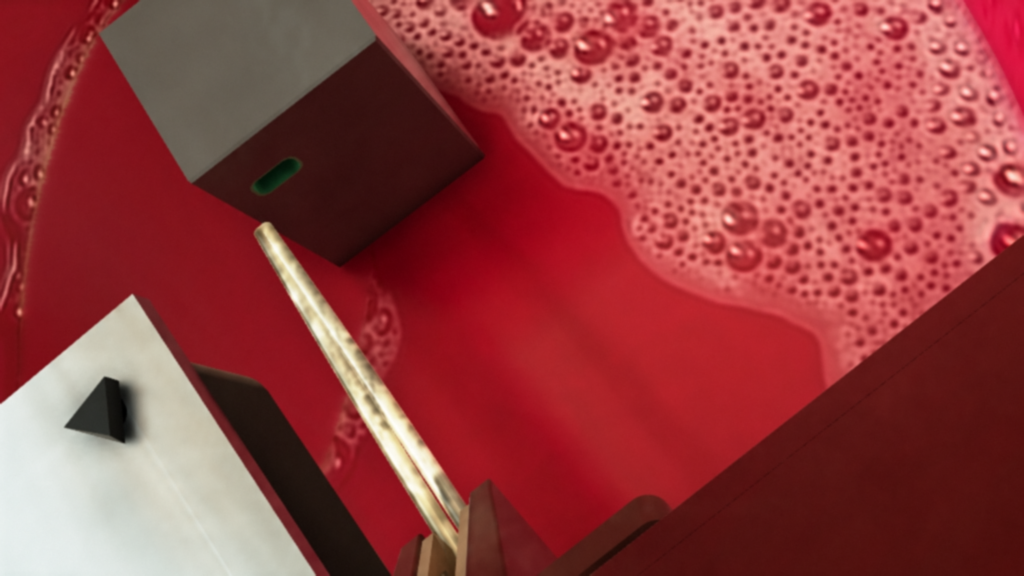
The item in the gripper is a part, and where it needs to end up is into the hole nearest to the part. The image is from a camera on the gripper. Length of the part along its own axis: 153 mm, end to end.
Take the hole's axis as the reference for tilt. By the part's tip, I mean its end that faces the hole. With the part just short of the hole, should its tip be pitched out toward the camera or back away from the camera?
Out toward the camera

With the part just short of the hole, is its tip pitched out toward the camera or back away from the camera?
Back away from the camera

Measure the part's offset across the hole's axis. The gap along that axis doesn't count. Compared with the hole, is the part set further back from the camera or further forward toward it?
Further forward

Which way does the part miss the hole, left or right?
left

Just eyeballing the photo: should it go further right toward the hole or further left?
It should go further right.
